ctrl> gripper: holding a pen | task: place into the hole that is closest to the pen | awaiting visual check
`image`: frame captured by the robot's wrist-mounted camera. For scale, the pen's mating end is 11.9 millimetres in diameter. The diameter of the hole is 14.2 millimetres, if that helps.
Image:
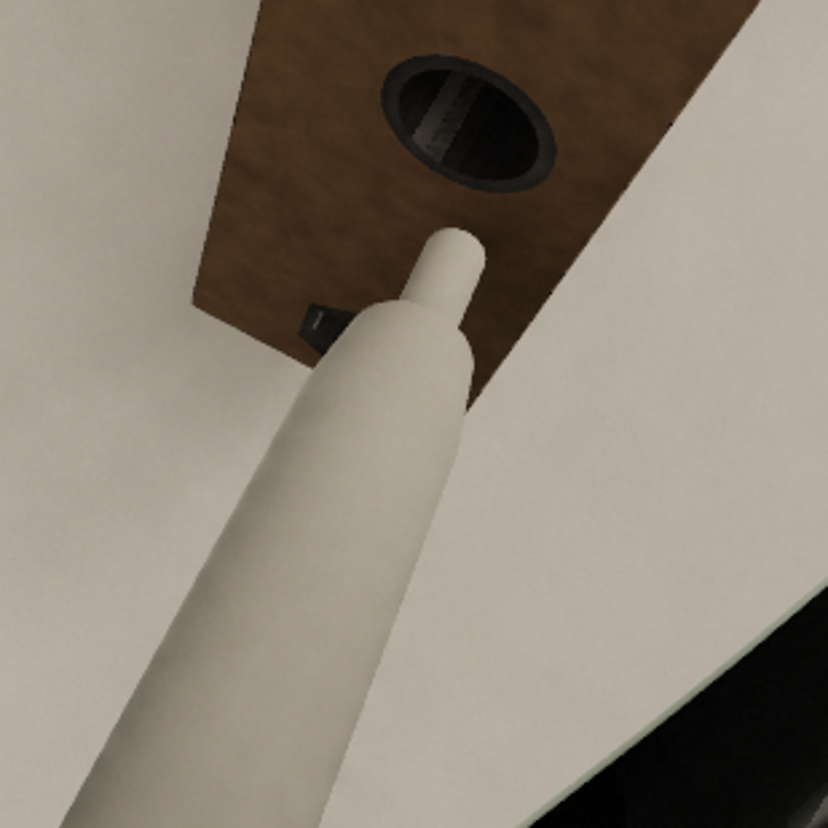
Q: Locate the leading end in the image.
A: x=455, y=254

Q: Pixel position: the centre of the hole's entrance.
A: x=467, y=127

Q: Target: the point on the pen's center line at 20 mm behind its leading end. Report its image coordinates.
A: x=385, y=405

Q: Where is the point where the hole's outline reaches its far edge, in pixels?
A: x=446, y=167

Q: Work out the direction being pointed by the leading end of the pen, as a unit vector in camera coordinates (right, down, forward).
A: [0.22, -0.53, 0.82]

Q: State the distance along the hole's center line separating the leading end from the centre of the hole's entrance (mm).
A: 16.0

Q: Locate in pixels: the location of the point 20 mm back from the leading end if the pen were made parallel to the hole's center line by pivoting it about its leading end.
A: x=351, y=451

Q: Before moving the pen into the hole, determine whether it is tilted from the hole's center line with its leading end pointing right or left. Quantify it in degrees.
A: 1° left

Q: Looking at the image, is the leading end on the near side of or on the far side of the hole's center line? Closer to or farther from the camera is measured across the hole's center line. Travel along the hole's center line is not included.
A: Near side

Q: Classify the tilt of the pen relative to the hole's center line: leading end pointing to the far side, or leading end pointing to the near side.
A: Far side

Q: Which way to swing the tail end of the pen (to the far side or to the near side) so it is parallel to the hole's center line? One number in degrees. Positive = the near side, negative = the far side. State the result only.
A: -21
